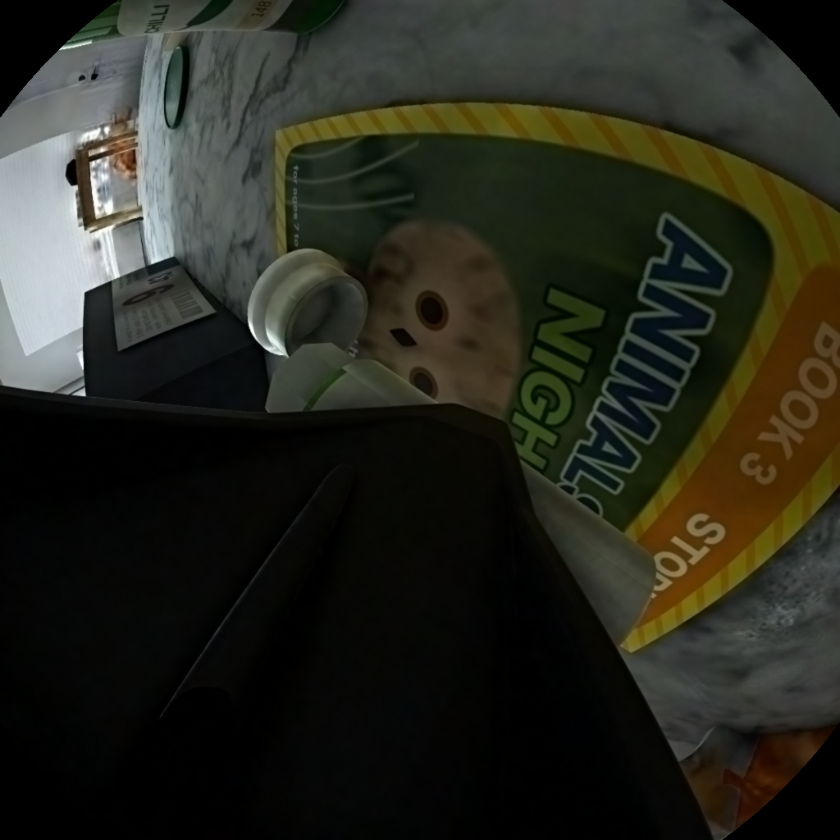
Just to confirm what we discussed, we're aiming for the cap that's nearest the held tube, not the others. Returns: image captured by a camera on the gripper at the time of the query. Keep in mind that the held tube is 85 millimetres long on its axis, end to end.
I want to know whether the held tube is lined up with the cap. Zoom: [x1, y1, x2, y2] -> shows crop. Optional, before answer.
[110, 240, 430, 560]
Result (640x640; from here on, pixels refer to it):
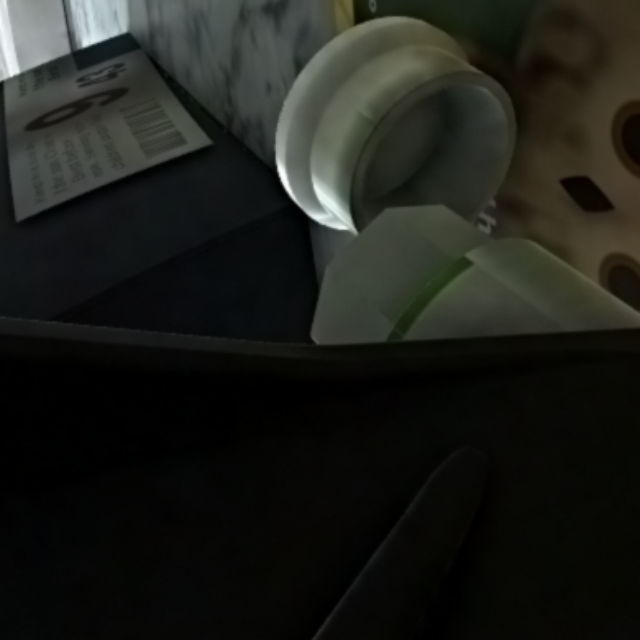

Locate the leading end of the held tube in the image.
(389, 287)

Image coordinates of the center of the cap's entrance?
(438, 168)

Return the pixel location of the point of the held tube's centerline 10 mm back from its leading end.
(442, 331)

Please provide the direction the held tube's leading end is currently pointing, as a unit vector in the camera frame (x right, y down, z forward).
[-0.77, -0.55, 0.33]

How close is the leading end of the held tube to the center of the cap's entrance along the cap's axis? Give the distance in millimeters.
11.2 mm

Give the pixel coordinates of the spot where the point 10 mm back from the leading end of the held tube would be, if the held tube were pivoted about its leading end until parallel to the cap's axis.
(439, 333)

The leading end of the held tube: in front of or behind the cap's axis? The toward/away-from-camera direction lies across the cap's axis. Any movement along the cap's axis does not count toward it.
In front

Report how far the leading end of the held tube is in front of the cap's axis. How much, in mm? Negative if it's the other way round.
+5.6

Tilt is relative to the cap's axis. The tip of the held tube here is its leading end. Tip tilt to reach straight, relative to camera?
1.8° away from the camera.

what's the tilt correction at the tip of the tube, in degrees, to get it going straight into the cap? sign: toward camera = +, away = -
-1.8°

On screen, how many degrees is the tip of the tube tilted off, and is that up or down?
2.5°, down

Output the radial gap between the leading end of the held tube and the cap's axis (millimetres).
16.8 mm
